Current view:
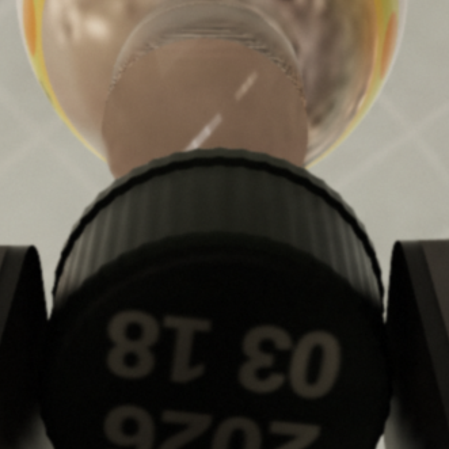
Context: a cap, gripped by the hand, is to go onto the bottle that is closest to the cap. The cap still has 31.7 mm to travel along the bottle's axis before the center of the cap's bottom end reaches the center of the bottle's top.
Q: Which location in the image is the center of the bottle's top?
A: (205, 137)

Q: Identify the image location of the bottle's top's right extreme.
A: (309, 140)

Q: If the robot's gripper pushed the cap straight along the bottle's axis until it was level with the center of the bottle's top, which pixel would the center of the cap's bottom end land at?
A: (221, 159)

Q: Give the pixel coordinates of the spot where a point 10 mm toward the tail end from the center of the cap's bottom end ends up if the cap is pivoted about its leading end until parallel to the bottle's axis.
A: (219, 359)

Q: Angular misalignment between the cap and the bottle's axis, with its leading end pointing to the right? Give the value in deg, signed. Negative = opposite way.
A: 0

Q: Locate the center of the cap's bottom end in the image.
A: (219, 297)

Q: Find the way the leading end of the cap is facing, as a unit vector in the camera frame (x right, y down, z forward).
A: [-0.04, -0.36, 0.93]

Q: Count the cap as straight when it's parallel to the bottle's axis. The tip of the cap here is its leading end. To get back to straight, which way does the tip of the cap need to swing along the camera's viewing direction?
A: Toward the camera

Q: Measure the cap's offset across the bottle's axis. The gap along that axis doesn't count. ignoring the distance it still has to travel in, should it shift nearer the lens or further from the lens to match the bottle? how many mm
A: nearer the lens, 3 mm

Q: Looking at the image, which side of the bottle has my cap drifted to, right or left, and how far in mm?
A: Right, 2 mm

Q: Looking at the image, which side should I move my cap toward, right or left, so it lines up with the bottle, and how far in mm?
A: Left, 2 mm

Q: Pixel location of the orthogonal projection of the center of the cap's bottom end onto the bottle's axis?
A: (198, 269)
